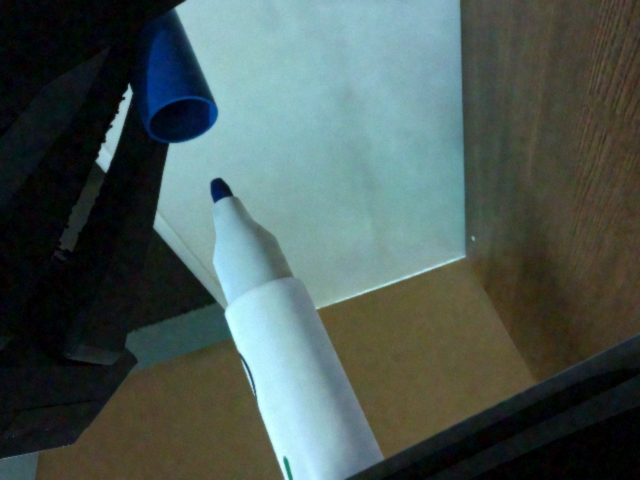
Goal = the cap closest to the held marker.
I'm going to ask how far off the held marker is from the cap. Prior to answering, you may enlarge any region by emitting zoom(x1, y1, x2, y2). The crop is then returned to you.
zoom(60, 40, 320, 300)
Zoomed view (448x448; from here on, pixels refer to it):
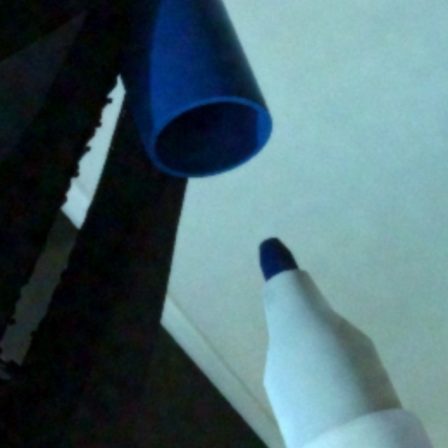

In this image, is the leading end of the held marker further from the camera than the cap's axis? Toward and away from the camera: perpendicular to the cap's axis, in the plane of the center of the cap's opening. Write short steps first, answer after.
Leading end at [267, 239], cap at [211, 139]
Gap along the axis ≈ 14.3 mm
Pushed straight in, it lands at [229, 142]
Its miss has a component of 8.5 px further from the camera
Scale that way ≈ 4.92 px/mm
Offset = 8.5 / 4.92 = 1.7 mm
=> yes

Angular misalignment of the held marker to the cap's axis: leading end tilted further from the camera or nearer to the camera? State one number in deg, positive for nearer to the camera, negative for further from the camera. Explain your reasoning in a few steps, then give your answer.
If it were straight, the held marker would be seen about 62° from end-on
It's seen about 57° from end-on
Its tail end leans 62 - 57 = 5° nearer to the camera, so its leading end points further from the camera
=> -5
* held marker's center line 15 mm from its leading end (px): [311, 346]
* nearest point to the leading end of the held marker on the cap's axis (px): [249, 238]
